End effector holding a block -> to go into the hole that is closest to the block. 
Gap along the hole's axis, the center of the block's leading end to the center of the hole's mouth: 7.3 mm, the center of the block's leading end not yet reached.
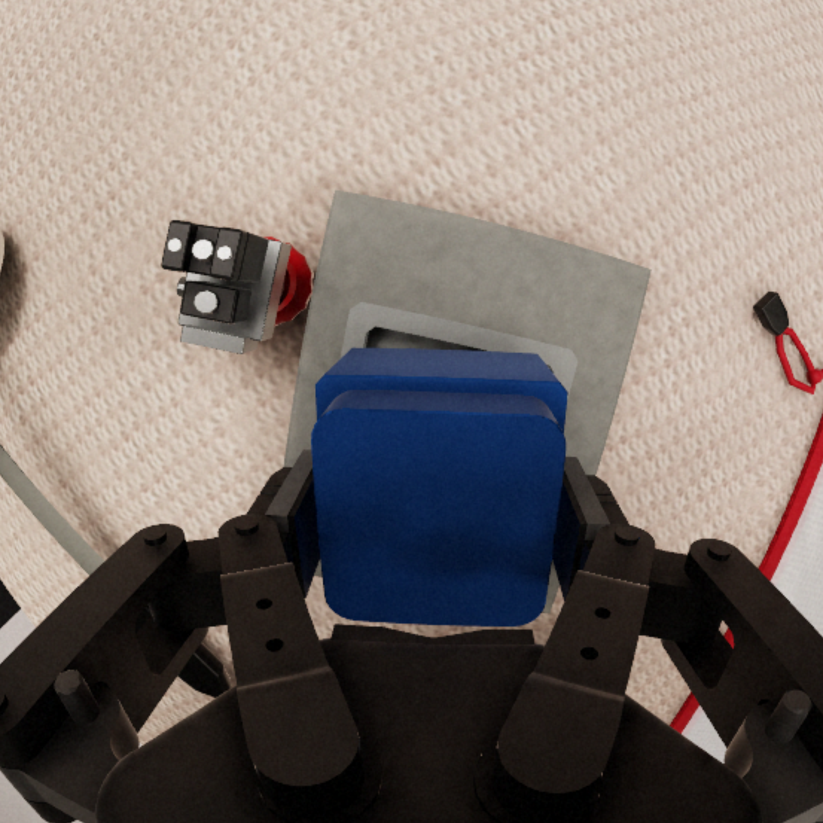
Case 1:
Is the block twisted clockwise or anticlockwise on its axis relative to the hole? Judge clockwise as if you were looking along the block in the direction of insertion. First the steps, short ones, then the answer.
Across its leading end, its midline runs from (347, 443) to (536, 449)
Matched to the hole, that would run from (348, 426) to (533, 466)
So it's rolled about 11° anticlockwise
Final answer: Anticlockwise
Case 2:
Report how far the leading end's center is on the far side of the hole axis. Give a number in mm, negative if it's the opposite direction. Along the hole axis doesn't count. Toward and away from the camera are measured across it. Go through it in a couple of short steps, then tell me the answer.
Leading end at (441, 446), hole at (442, 441)
Gap along the axis ≈ 7.3 mm
Pushed straight in, it lands at (440, 440)
Its miss has a component of 1.1 px nearer to the camera
Scale that way ≈ 2.99 px/mm
Offset = 1.1 / 2.99 = 0.4 mm
Final answer: -0.4
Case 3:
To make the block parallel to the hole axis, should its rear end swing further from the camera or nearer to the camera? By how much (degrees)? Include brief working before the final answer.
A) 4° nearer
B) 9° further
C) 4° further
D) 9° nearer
Leading end at (441, 446)
50 mm back along its center line: (436, 525)
If it were straight, that would be at (452, 509)
The difference has a component of 13.5 px further from the camera
At about 4.11 px/mm, that's 13.5 / 4.11 = 3.3 mm
Its rear end leans asin(3.3 / 50) = 4° that way, so its leading end points nearer to the camera
Final answer: A
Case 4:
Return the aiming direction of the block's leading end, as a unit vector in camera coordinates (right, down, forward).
[0.00, -0.35, 0.94]
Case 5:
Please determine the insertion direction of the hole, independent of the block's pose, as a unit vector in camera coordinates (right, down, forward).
[-0.07, -0.27, 0.96]
